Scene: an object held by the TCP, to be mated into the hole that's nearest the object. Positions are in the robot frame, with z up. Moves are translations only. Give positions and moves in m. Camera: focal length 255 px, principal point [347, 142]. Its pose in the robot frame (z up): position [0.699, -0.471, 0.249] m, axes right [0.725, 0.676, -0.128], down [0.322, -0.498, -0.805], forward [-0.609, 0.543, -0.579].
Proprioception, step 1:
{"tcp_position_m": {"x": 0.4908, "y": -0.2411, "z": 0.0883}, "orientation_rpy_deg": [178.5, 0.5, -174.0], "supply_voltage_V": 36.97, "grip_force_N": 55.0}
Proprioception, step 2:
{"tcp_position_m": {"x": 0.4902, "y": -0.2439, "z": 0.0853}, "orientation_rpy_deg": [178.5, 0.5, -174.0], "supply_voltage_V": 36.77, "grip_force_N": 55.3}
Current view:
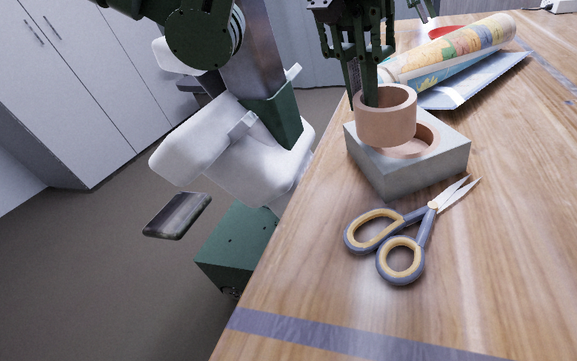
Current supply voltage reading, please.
36.77 V

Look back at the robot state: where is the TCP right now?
{"x": 0.4902, "y": -0.2439, "z": 0.0853}

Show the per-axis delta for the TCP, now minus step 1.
{"x": -0.0006, "y": -0.0028, "z": -0.0030}

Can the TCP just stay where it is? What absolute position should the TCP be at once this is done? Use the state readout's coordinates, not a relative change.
{"x": 0.4902, "y": -0.2439, "z": 0.0853}
